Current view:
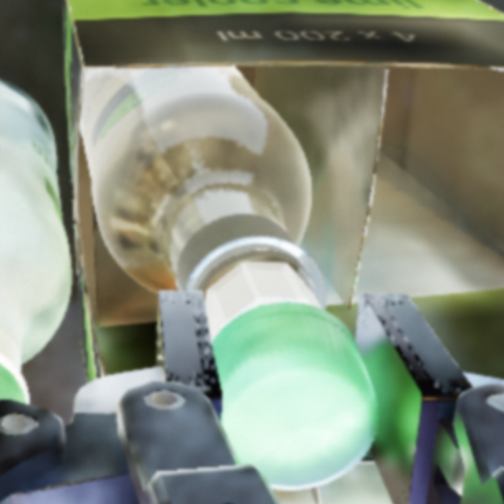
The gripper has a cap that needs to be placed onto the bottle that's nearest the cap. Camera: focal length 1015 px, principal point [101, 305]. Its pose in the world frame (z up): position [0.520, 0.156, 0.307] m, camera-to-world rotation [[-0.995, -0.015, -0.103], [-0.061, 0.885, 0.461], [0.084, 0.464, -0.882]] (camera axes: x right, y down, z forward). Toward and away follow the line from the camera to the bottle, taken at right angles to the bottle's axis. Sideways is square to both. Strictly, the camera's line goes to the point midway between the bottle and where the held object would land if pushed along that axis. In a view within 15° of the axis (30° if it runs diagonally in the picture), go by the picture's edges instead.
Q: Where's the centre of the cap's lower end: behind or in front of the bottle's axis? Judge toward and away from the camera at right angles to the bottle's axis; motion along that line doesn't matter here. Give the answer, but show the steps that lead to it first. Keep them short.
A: Leading end at [281, 368], bottle at [273, 349]
Gap along the axis ≈ 2.5 mm
Pushed straight on, it lands at [277, 360]
Its miss has a component of 12.1 px away from the viewer
Scale that way ≈ 5.01 px/mm
Offset = 12.1 / 5.01 = 2.4 mm
=> Behind
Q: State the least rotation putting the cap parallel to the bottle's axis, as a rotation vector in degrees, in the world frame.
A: [2, -6, 0]
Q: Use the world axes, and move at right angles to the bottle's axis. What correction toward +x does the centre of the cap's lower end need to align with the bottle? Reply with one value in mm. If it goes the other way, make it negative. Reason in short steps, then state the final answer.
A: Move to the right ≈ 0.3 mm, along [-0.87, -0.49, 0.00]
Move away from the viewer ≈ -2.4 mm, along [-0.49, 0.87, 0.00]
x: 0.3 × -0.87 + -2.4 × -0.49 = 0.9 mm
=> 0.9
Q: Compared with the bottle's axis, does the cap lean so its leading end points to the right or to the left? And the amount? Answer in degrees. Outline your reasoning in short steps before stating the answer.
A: Leading end at [281, 368]
10 mm back along its center line: [289, 403]
If it were straight, that would be at [296, 401]
The difference has a component of 6.6 px to the left
At about 6.43 px/mm, that's 6.6 / 6.43 = 1.0 mm
Its rear end leans asin(1.0 / 10) = 6° that way, so its leading end points to the right
=> 6° right
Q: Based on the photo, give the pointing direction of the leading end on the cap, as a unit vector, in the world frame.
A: [-0.10, -0.03, -0.99]
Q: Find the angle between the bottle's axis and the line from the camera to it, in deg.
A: 33
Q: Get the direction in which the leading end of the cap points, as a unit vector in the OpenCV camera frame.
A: [0.02, -0.49, 0.87]
